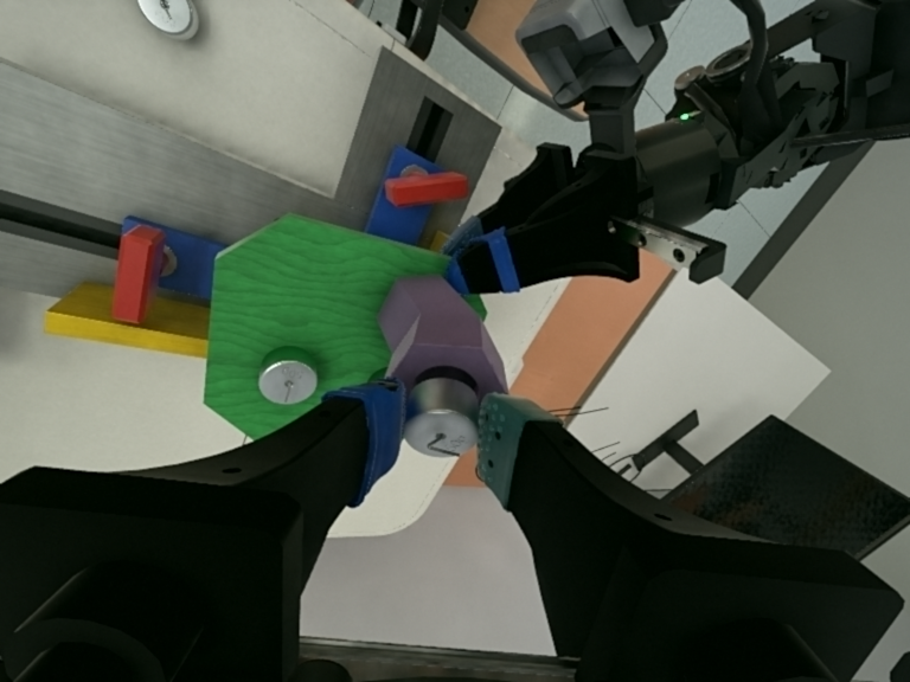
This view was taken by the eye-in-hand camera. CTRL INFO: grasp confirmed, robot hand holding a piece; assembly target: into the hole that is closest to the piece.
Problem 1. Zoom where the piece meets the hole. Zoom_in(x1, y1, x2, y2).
zoom_in(380, 310, 540, 470)
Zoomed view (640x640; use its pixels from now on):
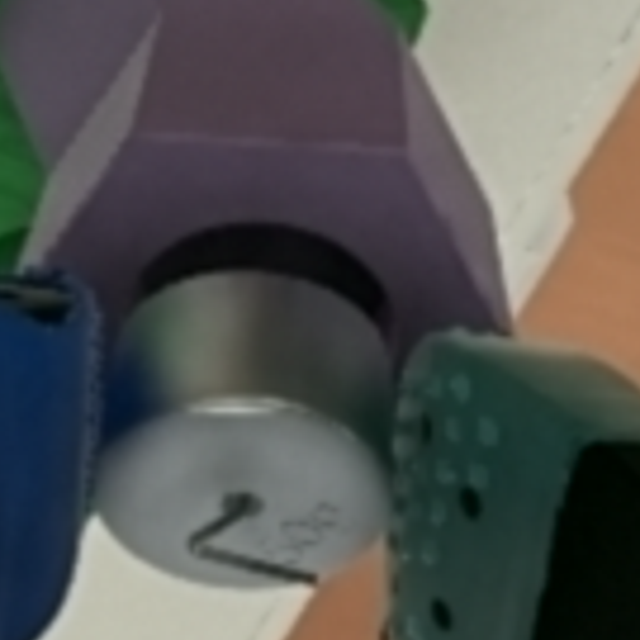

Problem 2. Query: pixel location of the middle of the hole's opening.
[258, 338]

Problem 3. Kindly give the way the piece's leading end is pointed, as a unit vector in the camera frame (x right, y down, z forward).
[0.03, -0.62, 0.78]

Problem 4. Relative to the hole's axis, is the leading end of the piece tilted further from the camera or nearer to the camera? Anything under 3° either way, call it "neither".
nearer

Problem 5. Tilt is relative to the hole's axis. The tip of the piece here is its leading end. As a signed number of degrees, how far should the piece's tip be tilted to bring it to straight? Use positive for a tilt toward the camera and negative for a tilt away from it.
-10°

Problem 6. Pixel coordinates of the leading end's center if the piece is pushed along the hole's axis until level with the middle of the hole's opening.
[254, 336]

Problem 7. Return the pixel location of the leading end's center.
[251, 367]

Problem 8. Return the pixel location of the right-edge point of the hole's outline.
[397, 349]

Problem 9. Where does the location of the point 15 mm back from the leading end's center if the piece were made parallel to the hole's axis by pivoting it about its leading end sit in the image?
[241, 485]

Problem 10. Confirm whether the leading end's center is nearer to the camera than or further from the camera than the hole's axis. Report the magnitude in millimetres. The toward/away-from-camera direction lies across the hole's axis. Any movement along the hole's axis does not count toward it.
0 mm

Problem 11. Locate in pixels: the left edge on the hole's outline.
[119, 327]

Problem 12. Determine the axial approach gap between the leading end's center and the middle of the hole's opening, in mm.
5
